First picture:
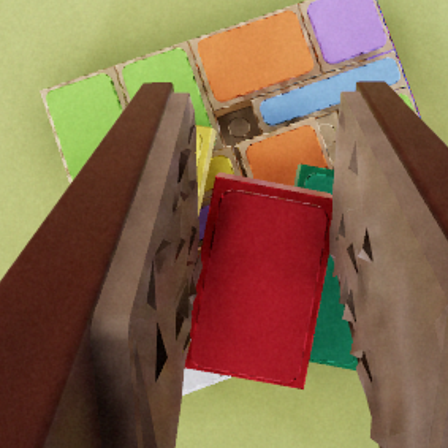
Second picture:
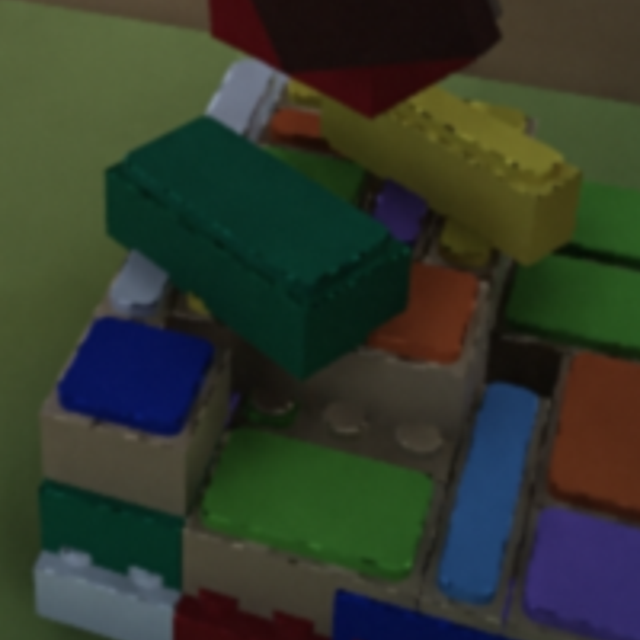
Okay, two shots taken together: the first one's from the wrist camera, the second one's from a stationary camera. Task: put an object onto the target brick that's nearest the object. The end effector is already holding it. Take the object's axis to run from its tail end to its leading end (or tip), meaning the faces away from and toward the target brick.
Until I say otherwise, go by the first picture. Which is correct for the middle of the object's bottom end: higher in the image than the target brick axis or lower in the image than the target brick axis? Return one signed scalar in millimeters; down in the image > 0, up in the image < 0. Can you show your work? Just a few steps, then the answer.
Leading end at (258, 266), target brick at (331, 268)
Gap along the axis ≈ 13.7 mm
Pushed straight on, it lands at (258, 252)
Its miss has a component of 16.0 px up in the image
Scale that way ≈ 6.2 px/mm
Offset = 16.0 / 6.2 = 2.6 mm
Answer: -2.6

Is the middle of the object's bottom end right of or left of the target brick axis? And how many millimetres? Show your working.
Leading end at (258, 266), target brick at (331, 268)
Gap along the axis ≈ 13.7 mm
Pushed straight on, it lands at (258, 252)
Its miss has a component of 73.2 px left
Scale that way ≈ 6.09 px/mm
Offset = 73.2 / 6.09 = 12.0 mm
Answer: Left, 12.0 mm

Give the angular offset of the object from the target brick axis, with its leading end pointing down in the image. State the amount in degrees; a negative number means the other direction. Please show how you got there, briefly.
Leading end at (258, 266)
10 mm back along its center line: (259, 283)
If it were straight, that would be at (258, 279)
The difference has a component of 4.3 px down in the image
At about 8.28 px/mm, that's 4.3 / 8.28 = 0.5 mm
Its tail end leans asin(0.5 / 10) = 3° that way, so its leading end points up in the image
Answer: -3
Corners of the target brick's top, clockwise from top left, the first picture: (306, 170), (388, 186), (356, 368), (273, 352)
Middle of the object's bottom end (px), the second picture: (339, 48)
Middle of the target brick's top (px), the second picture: (252, 192)
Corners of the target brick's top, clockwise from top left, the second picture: (116, 156), (206, 110), (400, 232), (305, 288)
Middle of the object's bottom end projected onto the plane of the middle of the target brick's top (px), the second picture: (334, 150)

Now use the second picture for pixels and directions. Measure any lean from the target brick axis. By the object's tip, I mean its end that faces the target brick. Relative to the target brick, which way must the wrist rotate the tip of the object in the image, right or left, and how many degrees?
Left, 3 degrees

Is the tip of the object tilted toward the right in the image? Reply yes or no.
yes
